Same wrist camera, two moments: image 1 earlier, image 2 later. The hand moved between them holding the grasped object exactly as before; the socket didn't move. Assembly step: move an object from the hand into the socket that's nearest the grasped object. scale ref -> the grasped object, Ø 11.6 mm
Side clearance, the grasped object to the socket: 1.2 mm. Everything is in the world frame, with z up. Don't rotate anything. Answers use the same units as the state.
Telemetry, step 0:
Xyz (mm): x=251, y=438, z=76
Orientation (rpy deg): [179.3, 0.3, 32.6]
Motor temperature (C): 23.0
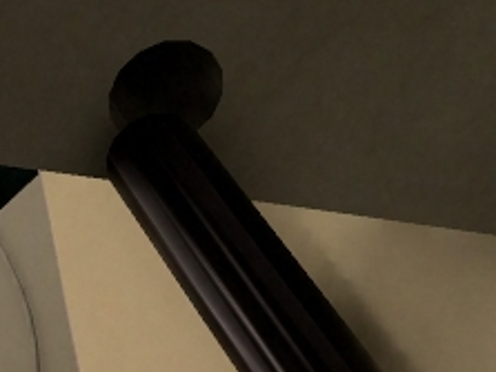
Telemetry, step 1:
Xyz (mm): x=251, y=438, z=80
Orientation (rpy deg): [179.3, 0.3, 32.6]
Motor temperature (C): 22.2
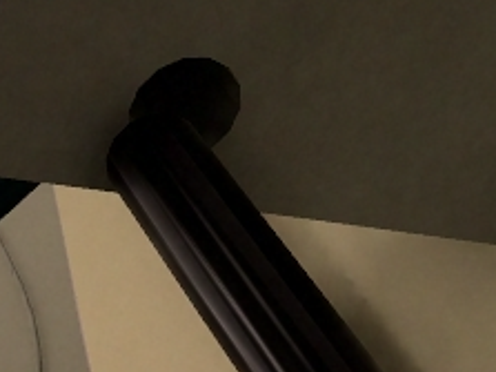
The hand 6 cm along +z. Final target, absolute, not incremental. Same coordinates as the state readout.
x=251, y=438, z=140
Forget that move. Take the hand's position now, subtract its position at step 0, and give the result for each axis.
x=0, y=0, z=4
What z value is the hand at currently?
80
